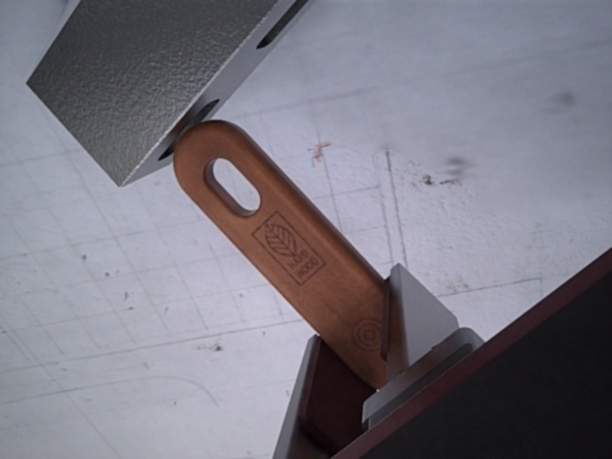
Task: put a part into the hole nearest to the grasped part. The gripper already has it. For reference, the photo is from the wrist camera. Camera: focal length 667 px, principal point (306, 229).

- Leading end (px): (186, 131)
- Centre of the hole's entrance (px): (188, 130)
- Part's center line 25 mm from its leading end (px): (246, 196)
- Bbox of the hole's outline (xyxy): [154, 97, 223, 163]
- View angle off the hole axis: 78°
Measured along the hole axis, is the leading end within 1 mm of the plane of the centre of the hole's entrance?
Yes
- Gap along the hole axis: 0 mm
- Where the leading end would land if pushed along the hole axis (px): (185, 131)
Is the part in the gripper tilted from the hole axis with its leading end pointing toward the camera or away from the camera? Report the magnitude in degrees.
1° toward
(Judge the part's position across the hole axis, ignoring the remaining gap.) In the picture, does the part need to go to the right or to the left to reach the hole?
It needs to go to the right.
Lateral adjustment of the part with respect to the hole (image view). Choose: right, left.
Right
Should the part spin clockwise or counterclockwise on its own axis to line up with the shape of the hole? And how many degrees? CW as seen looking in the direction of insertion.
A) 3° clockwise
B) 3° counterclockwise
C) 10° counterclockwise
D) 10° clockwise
C
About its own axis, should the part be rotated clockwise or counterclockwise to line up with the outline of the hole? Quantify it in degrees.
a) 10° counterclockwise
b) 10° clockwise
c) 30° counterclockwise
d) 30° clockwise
a
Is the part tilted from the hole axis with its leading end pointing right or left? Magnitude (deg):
1° left
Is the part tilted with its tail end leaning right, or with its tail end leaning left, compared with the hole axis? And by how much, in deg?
1° right
